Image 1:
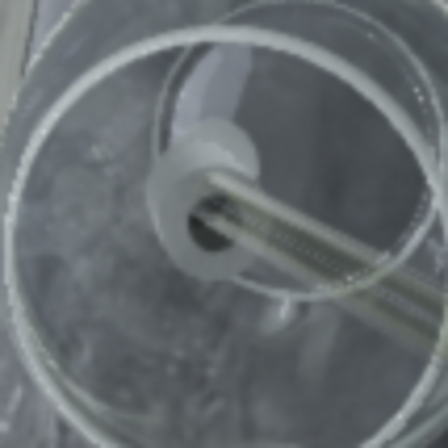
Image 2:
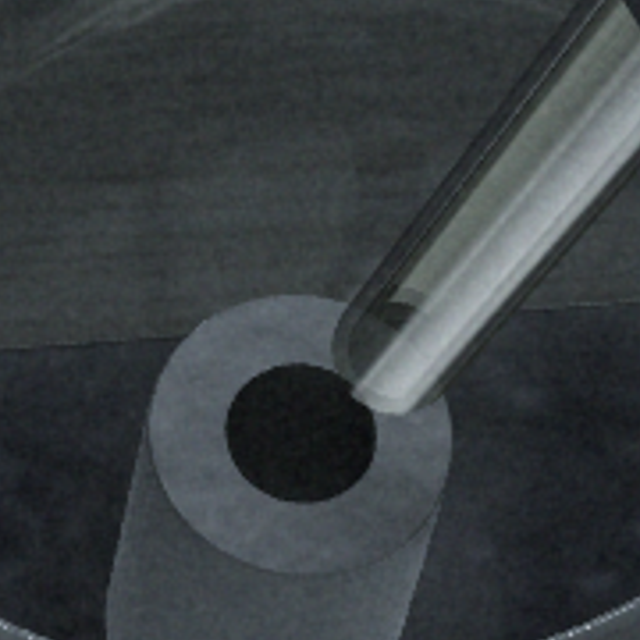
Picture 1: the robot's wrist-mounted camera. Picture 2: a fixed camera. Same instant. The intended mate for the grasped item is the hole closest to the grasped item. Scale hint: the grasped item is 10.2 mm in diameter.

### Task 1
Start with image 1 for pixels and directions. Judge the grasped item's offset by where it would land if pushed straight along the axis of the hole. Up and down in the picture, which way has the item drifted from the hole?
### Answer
Up

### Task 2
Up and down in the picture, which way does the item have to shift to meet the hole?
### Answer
Down

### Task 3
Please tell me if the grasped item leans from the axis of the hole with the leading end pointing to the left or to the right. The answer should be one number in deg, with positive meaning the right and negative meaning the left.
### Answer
-14.1

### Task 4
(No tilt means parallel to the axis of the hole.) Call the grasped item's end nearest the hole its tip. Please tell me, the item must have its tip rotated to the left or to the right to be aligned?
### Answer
To the right.

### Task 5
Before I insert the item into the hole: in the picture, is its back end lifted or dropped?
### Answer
Dropped
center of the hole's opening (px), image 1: (215, 223)
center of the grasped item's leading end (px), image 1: (212, 197)
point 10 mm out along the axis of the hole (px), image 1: (222, 233)
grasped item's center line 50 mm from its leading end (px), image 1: (318, 256)
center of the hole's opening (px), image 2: (301, 433)
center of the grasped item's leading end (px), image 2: (395, 350)
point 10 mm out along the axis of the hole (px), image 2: (314, 383)
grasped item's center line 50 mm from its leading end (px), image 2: (489, 235)
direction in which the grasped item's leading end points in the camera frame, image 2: [-0.15, 0.20, 0.97]
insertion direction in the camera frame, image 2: [-0.13, 0.43, 0.89]
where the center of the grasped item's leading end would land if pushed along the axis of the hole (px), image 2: (382, 395)
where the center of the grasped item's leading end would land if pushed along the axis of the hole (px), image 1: (206, 189)
